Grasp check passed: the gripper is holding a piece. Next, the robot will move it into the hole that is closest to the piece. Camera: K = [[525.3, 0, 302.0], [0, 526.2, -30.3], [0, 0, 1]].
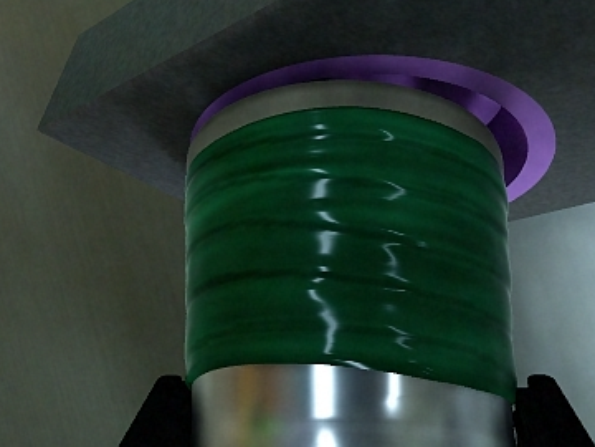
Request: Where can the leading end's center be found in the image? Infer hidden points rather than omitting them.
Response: (342,169)

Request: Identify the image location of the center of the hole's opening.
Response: (367,164)

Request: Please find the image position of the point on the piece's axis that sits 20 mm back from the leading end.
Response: (344,288)

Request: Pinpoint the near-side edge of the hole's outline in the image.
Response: (367,73)

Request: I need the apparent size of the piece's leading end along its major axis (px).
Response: 311 px

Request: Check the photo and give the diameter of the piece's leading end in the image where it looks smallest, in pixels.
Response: 155 px

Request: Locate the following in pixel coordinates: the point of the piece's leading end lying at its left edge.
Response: (192,170)

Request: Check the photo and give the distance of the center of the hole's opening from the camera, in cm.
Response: 11.1 cm

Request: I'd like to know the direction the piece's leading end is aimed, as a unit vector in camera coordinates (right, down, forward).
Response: [0.04, -0.67, 0.74]

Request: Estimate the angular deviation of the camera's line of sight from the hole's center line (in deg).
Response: 64°

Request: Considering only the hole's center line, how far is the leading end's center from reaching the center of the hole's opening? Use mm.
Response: 2.7 mm

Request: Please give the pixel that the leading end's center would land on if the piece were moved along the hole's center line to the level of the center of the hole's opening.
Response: (341,156)

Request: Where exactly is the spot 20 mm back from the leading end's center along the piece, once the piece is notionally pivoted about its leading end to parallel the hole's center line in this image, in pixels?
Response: (344,289)

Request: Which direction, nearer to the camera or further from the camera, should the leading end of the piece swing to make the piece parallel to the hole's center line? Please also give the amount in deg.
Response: Nearer, 1°

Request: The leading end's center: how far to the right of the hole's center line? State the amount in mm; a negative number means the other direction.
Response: -5.0

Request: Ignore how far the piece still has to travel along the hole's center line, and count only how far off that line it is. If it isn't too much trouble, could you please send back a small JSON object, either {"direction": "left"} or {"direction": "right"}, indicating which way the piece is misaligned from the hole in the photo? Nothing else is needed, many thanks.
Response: {"direction": "left"}

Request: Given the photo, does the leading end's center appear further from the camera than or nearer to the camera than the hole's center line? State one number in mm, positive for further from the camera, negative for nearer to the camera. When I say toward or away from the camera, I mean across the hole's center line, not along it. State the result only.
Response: -3.6
